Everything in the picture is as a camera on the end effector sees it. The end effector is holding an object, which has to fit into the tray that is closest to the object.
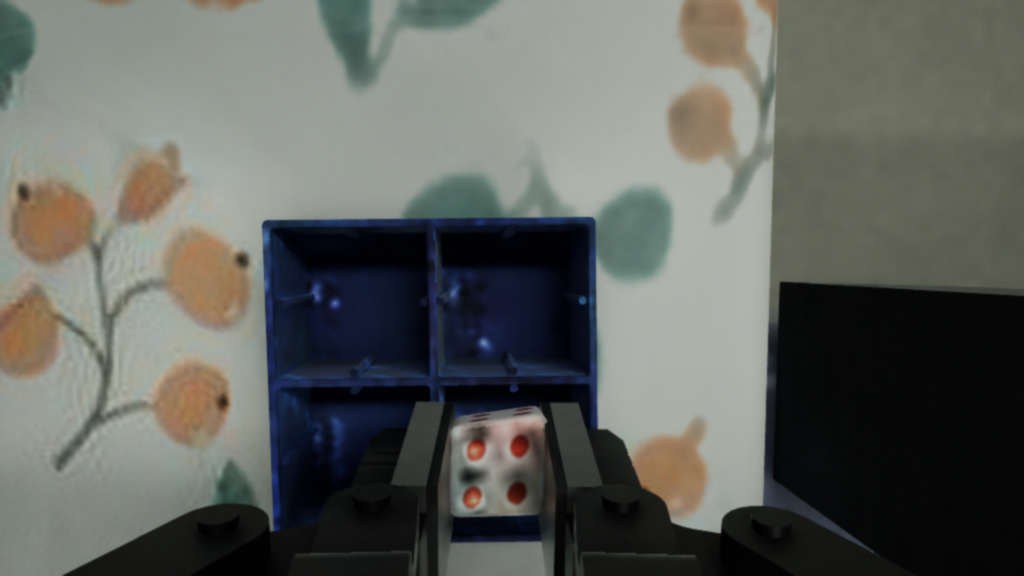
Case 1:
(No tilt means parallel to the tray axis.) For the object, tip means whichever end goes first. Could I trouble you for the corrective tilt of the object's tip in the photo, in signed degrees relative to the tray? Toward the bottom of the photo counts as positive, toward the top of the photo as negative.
-4°

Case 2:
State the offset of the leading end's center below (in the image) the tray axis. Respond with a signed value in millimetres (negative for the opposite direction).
-3.0

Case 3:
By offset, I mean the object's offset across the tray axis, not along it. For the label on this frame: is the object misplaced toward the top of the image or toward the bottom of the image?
Top
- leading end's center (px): (497, 452)
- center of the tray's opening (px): (515, 460)
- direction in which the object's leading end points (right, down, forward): [-0.02, 0.04, 1.00]
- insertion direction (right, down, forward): [-0.04, -0.03, 1.00]
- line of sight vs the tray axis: 13°

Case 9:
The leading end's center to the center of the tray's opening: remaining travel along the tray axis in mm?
Hard to tell when looking along the axis: probably 0 to 10 mm. A look from the side would help.
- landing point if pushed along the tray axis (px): (496, 444)
